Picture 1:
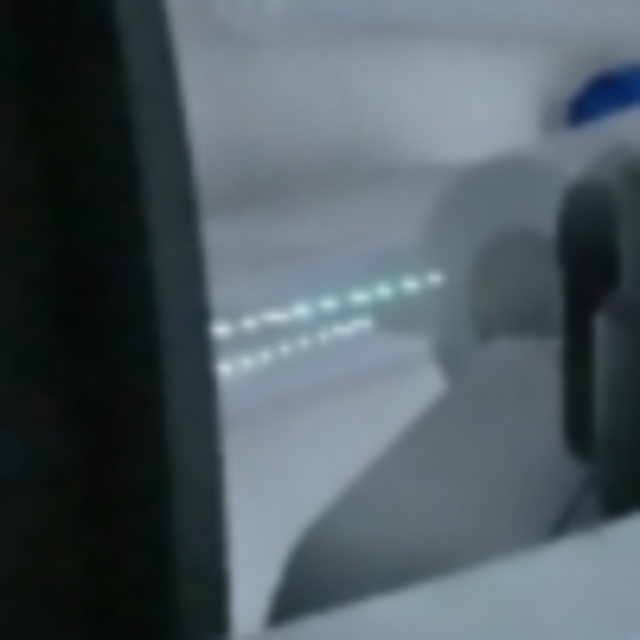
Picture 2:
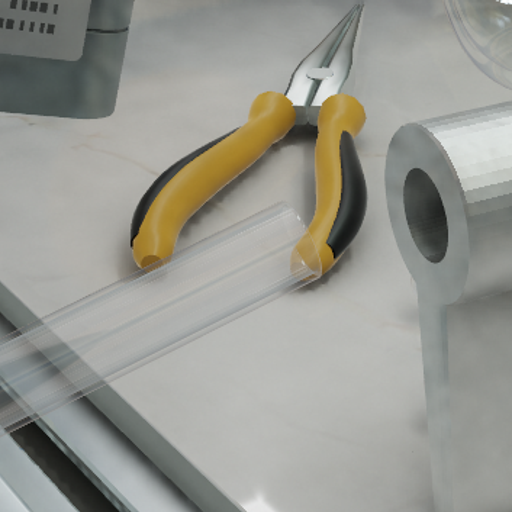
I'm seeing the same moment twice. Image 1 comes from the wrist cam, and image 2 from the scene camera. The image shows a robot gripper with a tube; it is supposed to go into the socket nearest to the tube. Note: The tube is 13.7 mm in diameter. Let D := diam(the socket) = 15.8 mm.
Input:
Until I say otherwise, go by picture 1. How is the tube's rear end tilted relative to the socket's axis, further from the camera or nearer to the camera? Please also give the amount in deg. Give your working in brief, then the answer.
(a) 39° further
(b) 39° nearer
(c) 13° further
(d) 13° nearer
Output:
Leading end at (403, 298)
10 mm back along its center line: (322, 321)
If it were straight, that would be at (339, 323)
The difference has a component of 16.7 px further from the camera
At about 7.72 px/mm, that's 16.7 / 7.72 = 2.2 mm
Its rear end leans asin(2.2 / 10) = 13° that way, so its leading end points nearer to the camera
Answer: c

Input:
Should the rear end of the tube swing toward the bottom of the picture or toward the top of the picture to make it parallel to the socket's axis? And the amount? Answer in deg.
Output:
Down, 4°
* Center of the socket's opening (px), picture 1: (527, 306)
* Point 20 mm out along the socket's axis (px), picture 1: (416, 355)
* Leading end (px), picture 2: (301, 239)
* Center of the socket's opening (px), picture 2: (425, 215)
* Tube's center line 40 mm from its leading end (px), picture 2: (73, 351)
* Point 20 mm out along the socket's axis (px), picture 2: (312, 243)
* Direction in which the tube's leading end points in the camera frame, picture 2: [0.85, -0.44, 0.30]
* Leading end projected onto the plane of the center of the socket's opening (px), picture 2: (411, 212)
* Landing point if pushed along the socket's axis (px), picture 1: (513, 253)

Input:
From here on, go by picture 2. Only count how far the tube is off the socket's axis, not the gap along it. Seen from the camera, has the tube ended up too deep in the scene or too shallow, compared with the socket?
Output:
Too deep
